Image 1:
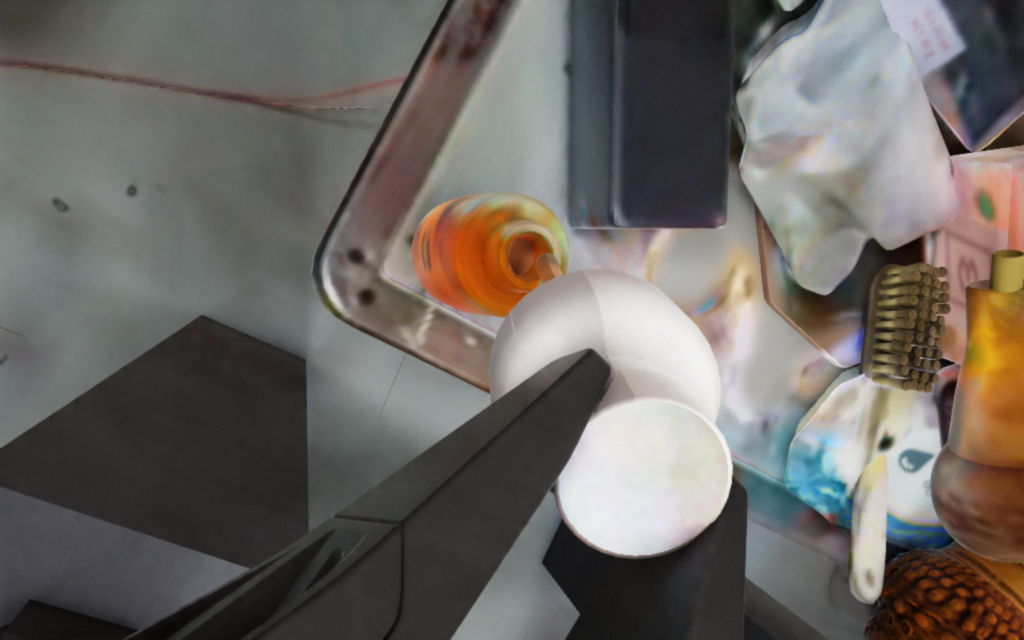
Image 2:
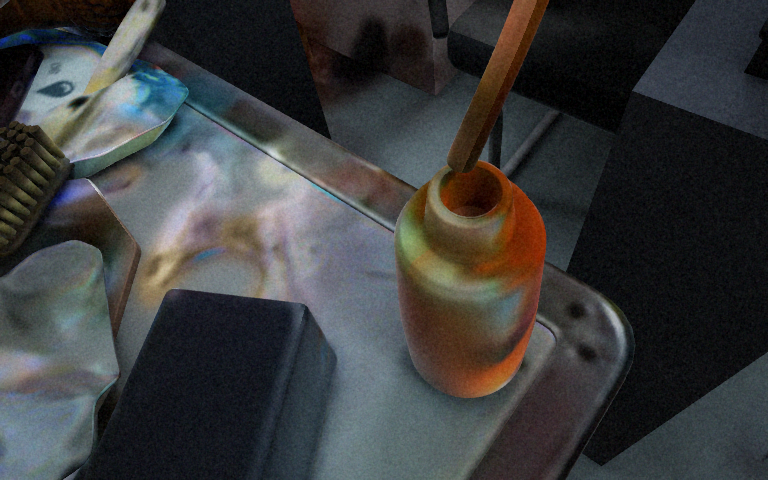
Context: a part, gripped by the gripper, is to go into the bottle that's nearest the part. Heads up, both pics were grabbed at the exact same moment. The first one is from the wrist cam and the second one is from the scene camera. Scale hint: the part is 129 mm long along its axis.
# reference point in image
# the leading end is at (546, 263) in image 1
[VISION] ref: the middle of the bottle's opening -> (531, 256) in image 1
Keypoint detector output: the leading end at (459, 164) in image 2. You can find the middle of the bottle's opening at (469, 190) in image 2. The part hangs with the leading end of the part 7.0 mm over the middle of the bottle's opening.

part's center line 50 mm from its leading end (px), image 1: (566, 305)
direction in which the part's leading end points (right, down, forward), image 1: [-0.05, -0.27, 0.96]
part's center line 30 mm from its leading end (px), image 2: (500, 47)
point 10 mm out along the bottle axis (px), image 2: (470, 164)
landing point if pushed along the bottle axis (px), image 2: (459, 183)
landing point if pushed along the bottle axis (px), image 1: (539, 263)
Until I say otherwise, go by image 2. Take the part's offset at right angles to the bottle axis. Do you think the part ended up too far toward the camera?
No
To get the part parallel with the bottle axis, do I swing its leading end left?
no
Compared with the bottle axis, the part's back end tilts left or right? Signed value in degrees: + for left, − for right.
-14.3
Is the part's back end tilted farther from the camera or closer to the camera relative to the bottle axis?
farther
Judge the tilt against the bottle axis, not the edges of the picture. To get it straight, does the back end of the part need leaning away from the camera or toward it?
Toward the camera
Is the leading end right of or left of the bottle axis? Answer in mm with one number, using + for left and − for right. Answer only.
+2.4
